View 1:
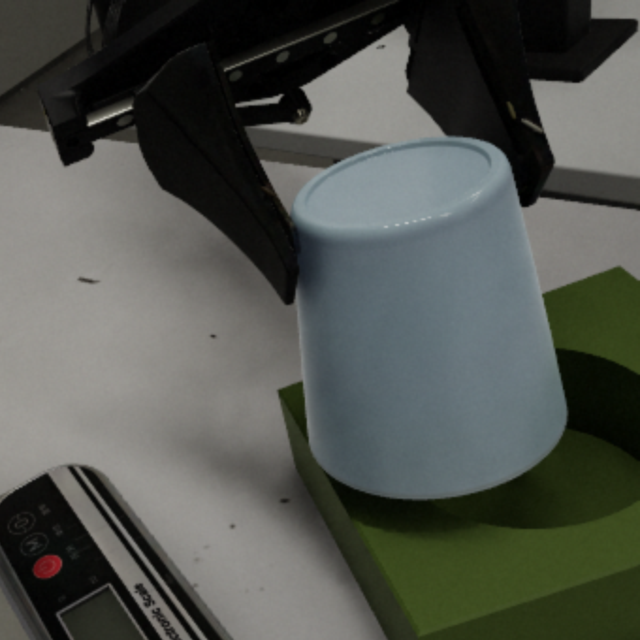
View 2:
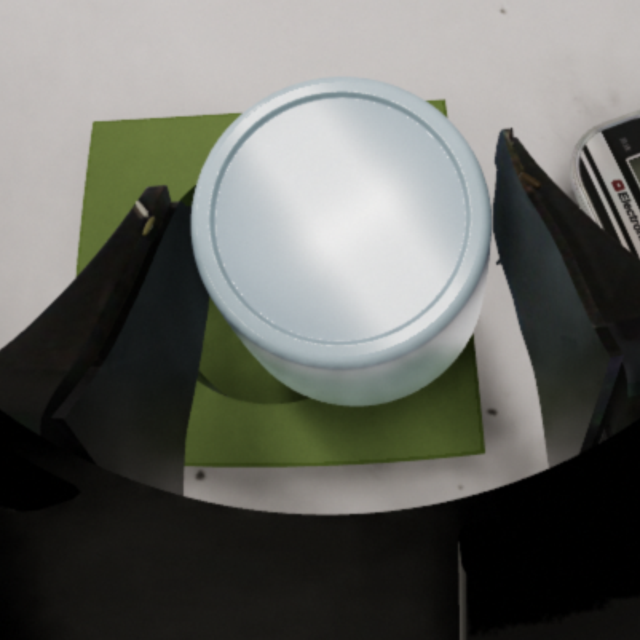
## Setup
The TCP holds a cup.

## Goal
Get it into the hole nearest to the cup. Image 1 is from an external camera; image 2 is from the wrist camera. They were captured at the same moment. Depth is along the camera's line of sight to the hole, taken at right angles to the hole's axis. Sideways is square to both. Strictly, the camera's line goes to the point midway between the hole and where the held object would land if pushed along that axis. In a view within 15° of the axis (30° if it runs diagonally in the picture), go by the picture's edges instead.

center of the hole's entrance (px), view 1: (524, 430)
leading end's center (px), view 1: (430, 420)
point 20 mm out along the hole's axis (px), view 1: (523, 382)
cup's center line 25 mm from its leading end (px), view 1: (420, 354)
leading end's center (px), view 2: (355, 276)
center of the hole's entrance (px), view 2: (270, 274)
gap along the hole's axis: 12.7 mm
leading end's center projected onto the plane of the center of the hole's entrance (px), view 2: (357, 286)
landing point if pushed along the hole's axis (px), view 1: (433, 448)

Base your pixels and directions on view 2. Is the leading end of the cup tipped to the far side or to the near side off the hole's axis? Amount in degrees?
7 degrees to the far side

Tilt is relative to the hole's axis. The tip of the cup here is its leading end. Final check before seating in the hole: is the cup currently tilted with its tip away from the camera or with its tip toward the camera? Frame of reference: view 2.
It is tilted with its tip 7° away from the camera.

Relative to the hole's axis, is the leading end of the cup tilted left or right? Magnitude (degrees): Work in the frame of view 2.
2 degrees right

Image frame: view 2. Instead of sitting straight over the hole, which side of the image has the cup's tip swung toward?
Right

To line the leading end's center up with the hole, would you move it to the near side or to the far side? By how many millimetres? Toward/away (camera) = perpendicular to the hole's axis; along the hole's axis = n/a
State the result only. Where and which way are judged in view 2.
13.2 mm to the far side

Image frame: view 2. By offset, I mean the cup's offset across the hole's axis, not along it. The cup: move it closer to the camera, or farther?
Farther

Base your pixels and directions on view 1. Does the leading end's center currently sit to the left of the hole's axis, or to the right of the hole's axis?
left

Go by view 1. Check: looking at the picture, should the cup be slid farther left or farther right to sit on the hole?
Farther right
